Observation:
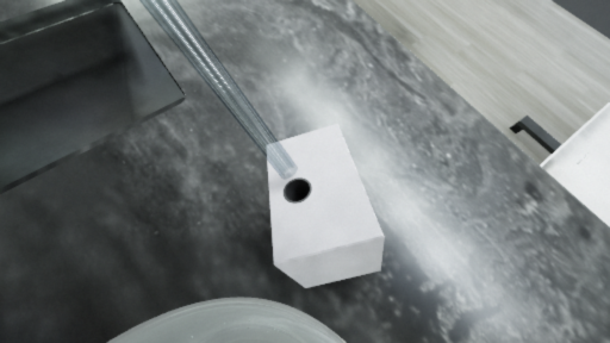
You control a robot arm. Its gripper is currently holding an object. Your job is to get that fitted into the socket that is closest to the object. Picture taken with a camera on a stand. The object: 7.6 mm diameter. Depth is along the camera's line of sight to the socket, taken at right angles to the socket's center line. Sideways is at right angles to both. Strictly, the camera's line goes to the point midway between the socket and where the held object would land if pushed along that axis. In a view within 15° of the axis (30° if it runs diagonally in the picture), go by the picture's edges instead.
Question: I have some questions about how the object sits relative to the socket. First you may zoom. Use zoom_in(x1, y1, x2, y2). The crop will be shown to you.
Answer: zoom_in(230, 110, 350, 230)
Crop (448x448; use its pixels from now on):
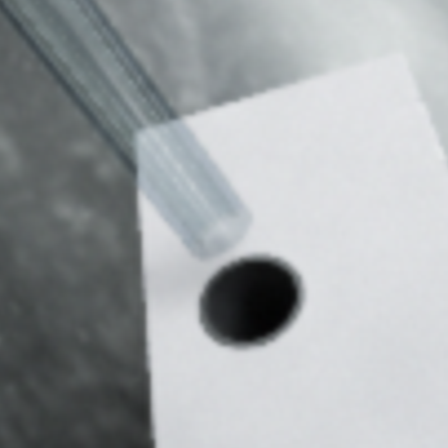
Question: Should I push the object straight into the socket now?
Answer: No. Swing the object's tail end 9.3 degrees to the right and 21.0 degrees toward the viewer, pivoting on its leading end. Move the object 0.0063 m toward the viewer. Then slide it straight in.
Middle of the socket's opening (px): (250, 299)
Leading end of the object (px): (223, 235)
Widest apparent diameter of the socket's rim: 95 px
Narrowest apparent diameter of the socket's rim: 76 px
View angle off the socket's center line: 36.2 degrees
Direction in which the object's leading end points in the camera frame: [0.50, 0.71, 0.49]
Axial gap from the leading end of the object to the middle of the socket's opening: 0.0038 m
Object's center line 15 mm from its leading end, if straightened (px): (174, 138)
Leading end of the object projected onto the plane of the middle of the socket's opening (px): (233, 255)
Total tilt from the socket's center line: 22.9 degrees
